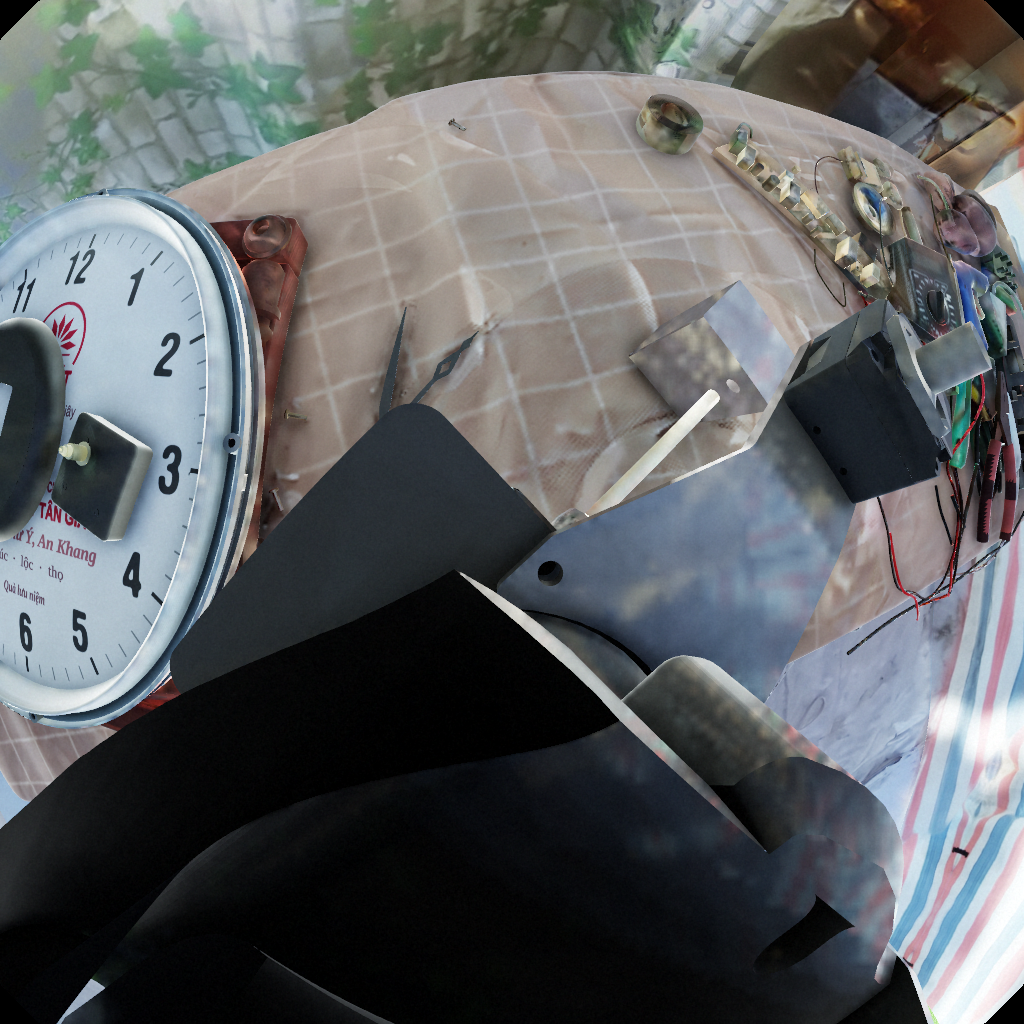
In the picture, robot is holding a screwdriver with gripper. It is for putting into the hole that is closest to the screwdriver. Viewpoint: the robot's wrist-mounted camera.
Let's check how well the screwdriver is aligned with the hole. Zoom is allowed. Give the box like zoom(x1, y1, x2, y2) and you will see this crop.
zoom(650, 350, 760, 460)
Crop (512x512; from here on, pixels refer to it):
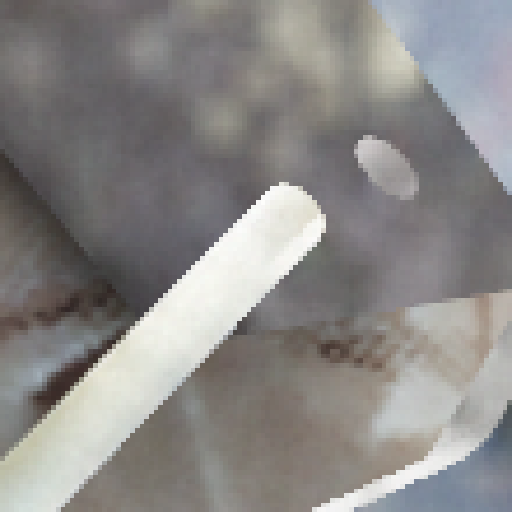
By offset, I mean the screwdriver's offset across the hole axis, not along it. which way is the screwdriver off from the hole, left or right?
left
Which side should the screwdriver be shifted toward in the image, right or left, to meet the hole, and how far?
Right, 3.6 mm
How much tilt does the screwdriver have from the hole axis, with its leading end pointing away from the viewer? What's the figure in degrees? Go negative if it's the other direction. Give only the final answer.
+7.3
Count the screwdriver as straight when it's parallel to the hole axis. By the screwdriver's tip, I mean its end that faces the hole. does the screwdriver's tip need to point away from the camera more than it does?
no
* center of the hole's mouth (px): (387, 168)
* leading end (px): (296, 211)
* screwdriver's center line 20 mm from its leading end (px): (180, 341)
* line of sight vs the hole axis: 56.0°
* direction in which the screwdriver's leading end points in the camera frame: [0.70, -0.68, 0.21]
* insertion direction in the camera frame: [0.71, -0.70, 0.08]
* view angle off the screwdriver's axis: 51.1°
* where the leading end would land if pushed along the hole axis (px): (359, 141)
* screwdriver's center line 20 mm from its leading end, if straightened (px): (169, 350)
